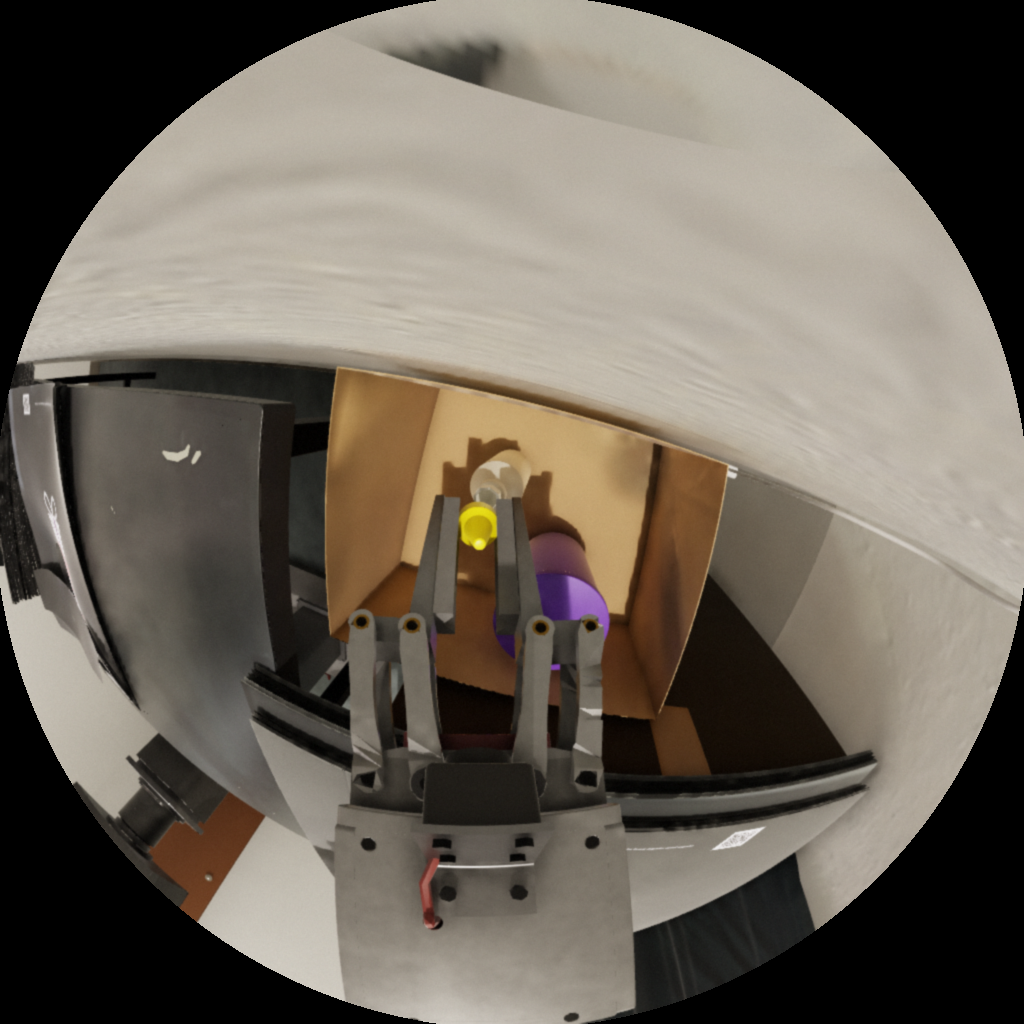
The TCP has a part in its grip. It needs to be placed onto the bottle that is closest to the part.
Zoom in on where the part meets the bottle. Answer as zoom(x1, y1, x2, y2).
zoom(430, 470, 530, 570)
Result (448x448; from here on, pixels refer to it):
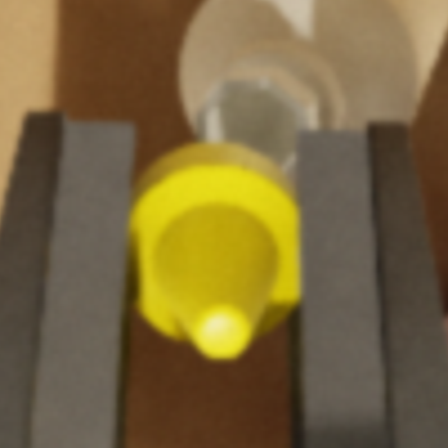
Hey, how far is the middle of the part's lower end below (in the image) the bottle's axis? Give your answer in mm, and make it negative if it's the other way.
4
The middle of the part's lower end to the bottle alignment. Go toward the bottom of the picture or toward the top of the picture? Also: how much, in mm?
Up, 4 mm
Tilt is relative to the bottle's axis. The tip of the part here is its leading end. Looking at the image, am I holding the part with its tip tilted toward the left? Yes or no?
Yes
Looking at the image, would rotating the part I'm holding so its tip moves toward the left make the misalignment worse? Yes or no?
Yes
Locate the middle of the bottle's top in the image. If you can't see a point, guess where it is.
[252, 136]
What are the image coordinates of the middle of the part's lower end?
[213, 227]
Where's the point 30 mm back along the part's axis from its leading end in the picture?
[220, 319]
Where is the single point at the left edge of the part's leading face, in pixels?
[123, 230]
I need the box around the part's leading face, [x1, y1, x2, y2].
[123, 139, 303, 313]
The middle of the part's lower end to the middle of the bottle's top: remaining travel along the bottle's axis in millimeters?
26 mm
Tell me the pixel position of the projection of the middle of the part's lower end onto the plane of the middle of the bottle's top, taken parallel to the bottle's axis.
[256, 168]
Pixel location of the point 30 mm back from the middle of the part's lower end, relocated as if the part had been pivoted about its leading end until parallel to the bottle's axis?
[147, 319]
